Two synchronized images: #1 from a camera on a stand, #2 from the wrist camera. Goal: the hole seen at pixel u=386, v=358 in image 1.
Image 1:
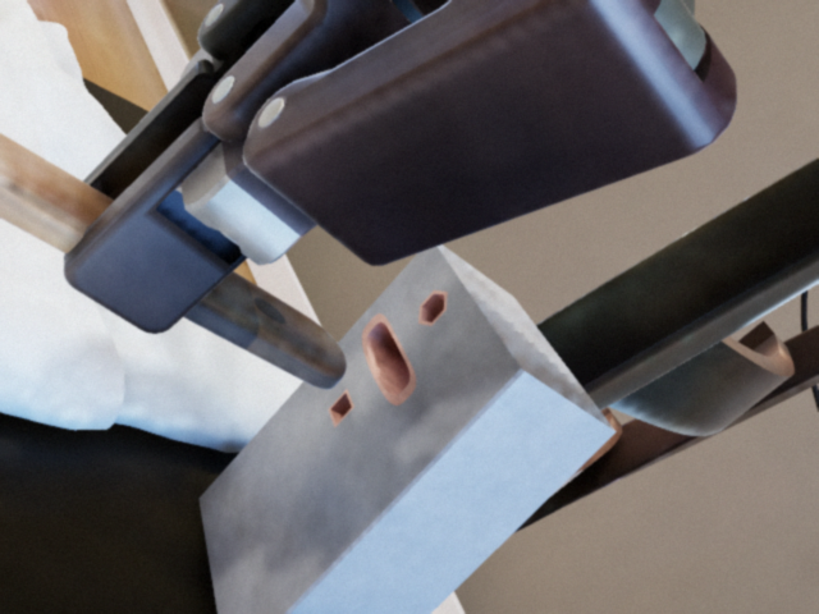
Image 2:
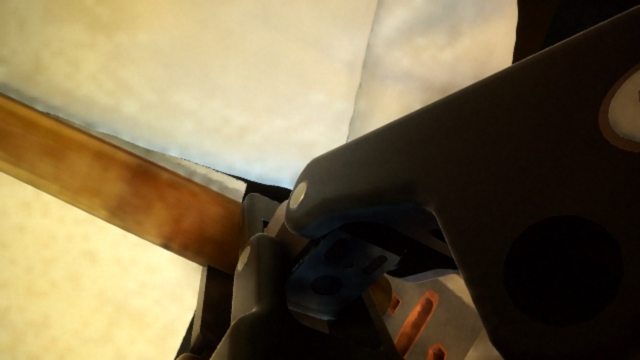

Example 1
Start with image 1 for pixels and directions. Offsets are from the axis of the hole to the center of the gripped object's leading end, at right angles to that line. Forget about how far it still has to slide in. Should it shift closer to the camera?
Yes
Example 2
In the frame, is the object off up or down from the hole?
down
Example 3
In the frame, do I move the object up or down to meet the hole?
up
